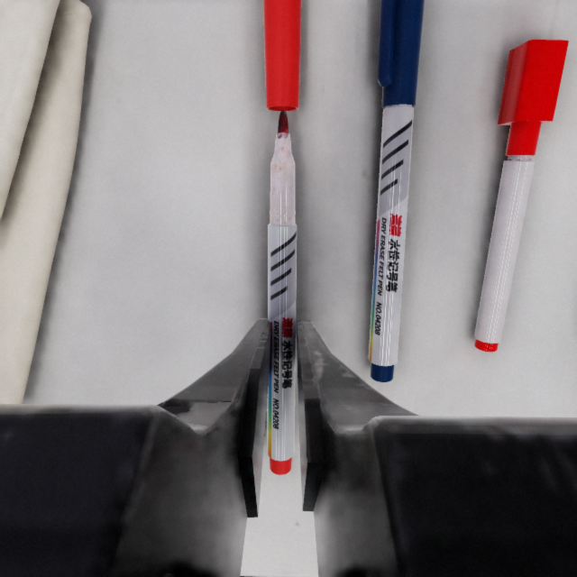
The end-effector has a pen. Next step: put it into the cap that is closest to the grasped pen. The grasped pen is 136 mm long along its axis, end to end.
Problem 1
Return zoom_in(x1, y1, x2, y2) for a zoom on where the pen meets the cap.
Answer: zoom_in(220, 80, 340, 200)
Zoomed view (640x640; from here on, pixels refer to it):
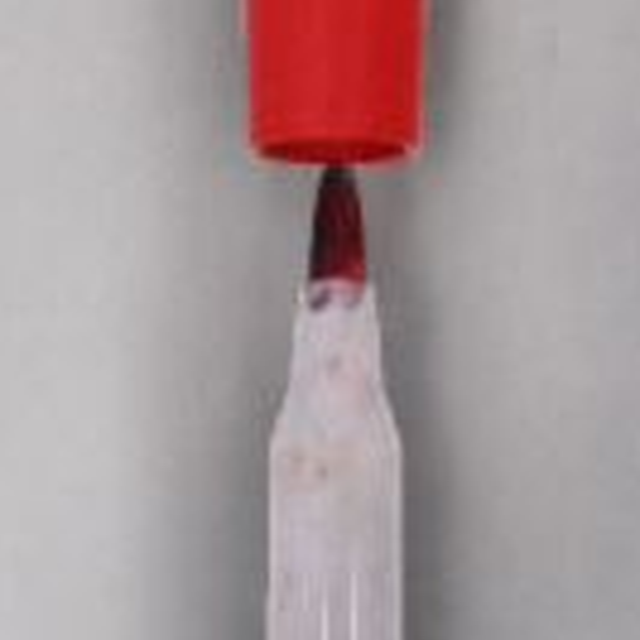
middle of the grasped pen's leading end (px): (338, 162)
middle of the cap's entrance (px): (334, 152)
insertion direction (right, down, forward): [0.00, -0.96, -0.29]
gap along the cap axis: 1.2 mm
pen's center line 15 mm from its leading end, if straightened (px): (338, 424)
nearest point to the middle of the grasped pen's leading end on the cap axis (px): (334, 172)
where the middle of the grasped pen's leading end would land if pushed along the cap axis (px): (338, 141)
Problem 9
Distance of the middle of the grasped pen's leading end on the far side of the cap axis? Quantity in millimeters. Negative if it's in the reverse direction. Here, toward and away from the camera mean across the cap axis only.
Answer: -4.3
